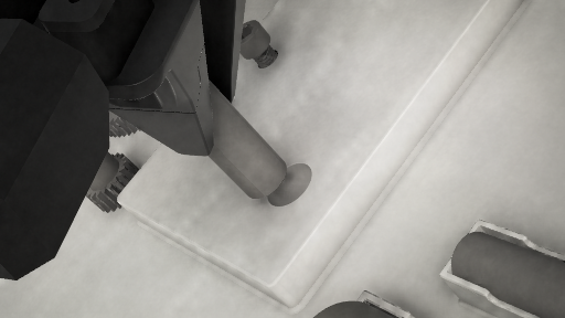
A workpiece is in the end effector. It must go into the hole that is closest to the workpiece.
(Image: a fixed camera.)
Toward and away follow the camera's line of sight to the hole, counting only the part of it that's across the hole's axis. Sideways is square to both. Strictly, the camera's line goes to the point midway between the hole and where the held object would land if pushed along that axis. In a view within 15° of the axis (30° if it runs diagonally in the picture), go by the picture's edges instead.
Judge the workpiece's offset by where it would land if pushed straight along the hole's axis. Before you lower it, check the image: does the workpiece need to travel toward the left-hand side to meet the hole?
No
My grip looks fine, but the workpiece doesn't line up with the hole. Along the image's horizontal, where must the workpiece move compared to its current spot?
To the right of it.
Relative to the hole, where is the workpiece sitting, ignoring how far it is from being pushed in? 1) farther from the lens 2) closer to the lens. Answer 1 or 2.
1
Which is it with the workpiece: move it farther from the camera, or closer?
Move it closer to the camera, 4.5 mm.
